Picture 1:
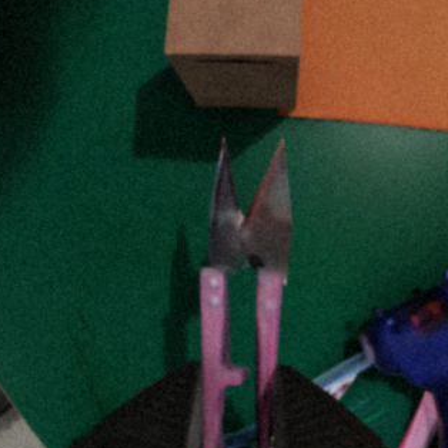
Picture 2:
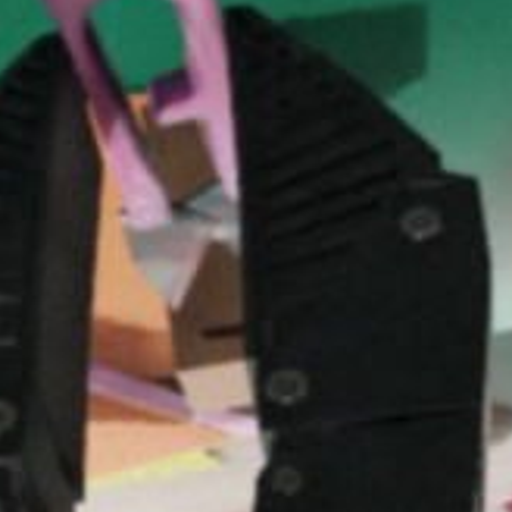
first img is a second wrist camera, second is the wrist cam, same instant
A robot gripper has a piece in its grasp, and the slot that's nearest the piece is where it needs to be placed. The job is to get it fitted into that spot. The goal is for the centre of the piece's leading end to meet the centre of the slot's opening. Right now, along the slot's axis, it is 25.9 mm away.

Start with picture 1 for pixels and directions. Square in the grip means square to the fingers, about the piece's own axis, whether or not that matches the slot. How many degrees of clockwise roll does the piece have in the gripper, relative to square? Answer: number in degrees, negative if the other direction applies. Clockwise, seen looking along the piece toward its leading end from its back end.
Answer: -15

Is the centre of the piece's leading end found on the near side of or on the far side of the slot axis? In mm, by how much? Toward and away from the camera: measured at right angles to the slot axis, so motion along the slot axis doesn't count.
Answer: near side, 2 mm

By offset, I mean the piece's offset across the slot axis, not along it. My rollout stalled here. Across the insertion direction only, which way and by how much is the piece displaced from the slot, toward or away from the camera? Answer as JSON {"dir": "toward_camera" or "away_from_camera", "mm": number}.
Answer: {"dir": "toward_camera", "mm": 2}

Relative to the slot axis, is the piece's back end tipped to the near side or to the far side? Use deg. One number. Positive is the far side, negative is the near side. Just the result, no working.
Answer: 0

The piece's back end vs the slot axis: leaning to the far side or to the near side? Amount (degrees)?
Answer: 0 degrees
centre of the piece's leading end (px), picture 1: (252, 136)
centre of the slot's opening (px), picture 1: (236, 61)
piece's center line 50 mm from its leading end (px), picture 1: (247, 293)
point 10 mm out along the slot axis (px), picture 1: (234, 89)
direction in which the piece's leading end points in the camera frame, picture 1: [0.03, -1.00, 0.05]
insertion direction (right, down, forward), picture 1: [0.04, -1.00, 0.05]
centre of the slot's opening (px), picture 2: (262, 326)
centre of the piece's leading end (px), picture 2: (219, 292)
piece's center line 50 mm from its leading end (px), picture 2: (180, 181)
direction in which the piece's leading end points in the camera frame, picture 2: [0.17, 0.50, 0.85]
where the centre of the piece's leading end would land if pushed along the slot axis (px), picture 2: (234, 336)
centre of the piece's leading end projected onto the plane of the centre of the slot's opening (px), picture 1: (256, 60)
